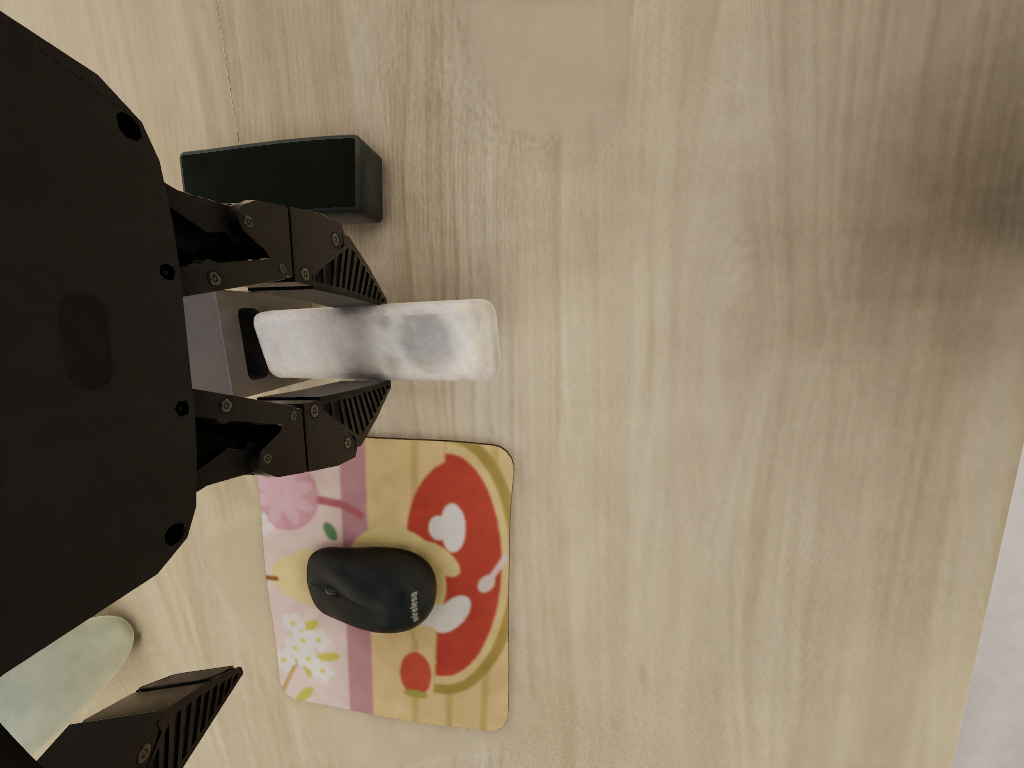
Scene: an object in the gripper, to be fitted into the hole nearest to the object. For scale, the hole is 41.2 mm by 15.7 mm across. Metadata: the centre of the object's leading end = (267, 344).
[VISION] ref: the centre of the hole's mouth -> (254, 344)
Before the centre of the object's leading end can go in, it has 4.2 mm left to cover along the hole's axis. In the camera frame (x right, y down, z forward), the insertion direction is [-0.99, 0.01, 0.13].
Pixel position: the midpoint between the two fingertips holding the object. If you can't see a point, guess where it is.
(364, 344)
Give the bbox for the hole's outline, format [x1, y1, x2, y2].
[236, 307, 269, 381]
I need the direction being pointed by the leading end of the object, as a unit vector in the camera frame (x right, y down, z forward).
[-0.95, -0.02, 0.32]
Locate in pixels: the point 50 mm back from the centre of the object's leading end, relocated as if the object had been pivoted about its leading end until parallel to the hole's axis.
(346, 342)
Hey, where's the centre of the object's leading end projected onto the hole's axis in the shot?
(260, 343)
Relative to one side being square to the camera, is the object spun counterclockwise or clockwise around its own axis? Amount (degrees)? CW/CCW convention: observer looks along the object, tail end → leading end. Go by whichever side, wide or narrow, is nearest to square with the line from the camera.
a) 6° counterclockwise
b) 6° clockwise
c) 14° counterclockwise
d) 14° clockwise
c
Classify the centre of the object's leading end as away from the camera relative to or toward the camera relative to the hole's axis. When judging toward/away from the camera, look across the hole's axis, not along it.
Away
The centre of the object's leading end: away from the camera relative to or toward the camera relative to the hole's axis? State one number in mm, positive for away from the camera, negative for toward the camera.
5
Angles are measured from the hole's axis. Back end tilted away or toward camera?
toward
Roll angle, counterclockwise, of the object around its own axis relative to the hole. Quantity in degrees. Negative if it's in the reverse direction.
10
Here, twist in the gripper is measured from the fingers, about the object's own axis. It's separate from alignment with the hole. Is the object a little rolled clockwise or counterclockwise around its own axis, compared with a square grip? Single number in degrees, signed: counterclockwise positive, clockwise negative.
15
